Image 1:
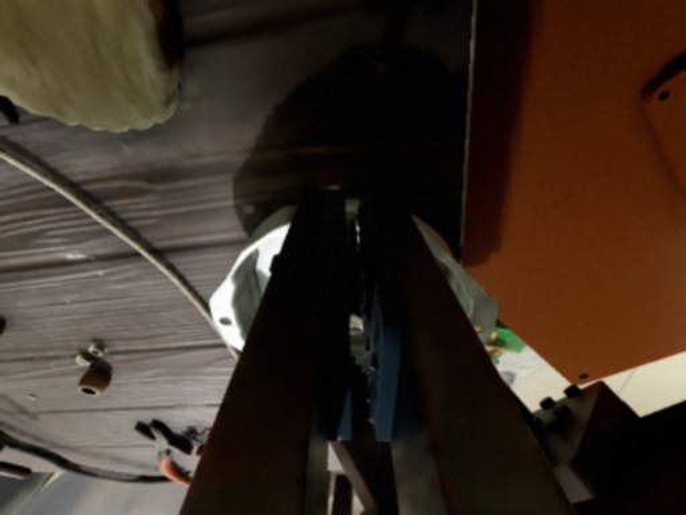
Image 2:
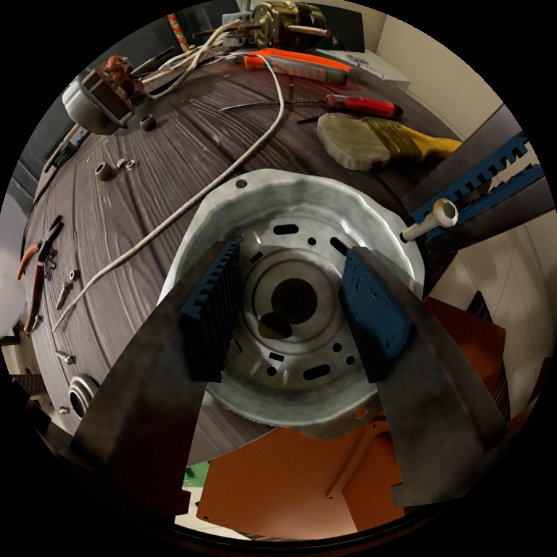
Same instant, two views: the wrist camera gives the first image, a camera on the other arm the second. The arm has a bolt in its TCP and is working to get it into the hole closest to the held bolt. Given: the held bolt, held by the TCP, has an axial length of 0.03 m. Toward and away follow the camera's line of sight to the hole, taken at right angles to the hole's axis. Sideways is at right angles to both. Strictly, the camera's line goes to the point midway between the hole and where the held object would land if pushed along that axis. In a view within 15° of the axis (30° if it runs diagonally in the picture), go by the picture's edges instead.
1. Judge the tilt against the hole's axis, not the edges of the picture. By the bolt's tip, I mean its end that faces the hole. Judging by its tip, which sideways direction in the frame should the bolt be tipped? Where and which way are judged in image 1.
Right
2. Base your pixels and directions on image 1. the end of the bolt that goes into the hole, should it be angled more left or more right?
right
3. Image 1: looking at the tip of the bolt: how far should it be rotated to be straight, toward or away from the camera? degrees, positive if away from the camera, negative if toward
+17.4°
